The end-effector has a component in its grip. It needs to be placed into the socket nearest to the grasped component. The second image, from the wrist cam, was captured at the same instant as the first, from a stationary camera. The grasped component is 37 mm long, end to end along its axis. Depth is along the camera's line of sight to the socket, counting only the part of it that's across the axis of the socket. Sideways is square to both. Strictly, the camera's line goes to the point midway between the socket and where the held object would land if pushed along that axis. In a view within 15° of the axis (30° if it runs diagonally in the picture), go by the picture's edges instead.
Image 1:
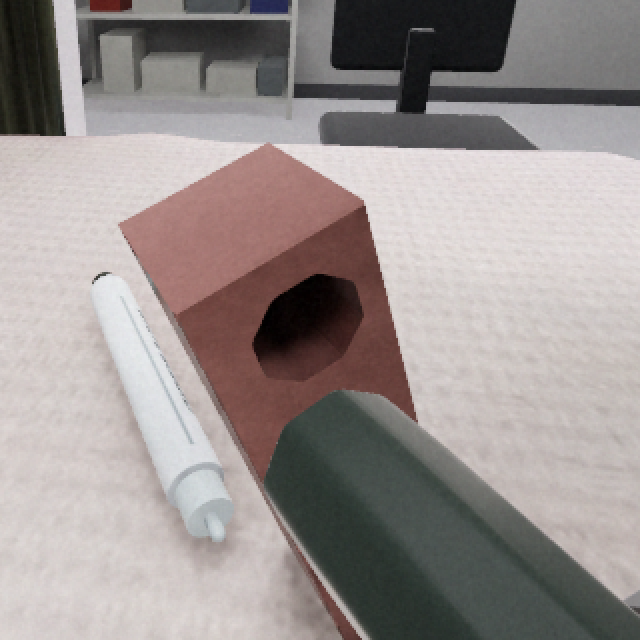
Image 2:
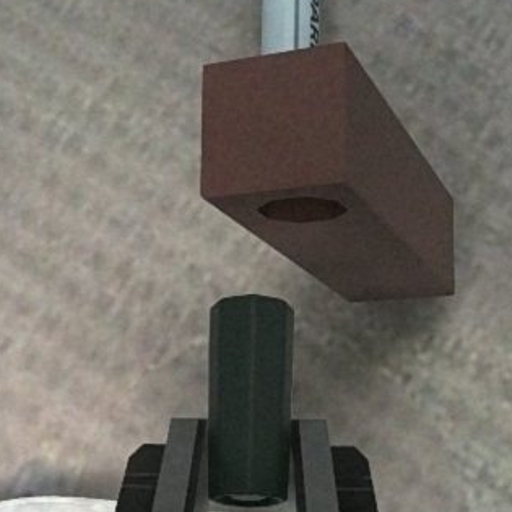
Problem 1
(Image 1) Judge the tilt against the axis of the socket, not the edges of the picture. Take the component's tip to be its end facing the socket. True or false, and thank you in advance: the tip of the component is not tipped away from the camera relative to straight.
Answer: False
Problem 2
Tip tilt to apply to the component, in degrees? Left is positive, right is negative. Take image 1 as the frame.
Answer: -5°
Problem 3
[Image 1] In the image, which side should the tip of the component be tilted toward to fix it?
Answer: Right
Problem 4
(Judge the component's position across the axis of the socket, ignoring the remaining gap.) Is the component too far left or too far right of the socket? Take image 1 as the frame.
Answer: left
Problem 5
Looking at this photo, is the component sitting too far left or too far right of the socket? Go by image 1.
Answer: It's sitting too far left.
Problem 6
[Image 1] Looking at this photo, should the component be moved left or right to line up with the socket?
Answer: It should be moved right.
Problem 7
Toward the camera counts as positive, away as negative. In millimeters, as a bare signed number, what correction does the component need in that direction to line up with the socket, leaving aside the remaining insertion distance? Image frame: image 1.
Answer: -5
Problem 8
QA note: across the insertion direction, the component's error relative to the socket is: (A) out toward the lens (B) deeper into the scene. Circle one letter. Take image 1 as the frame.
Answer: A
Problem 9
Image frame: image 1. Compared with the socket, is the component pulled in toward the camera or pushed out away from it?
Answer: Pulled in
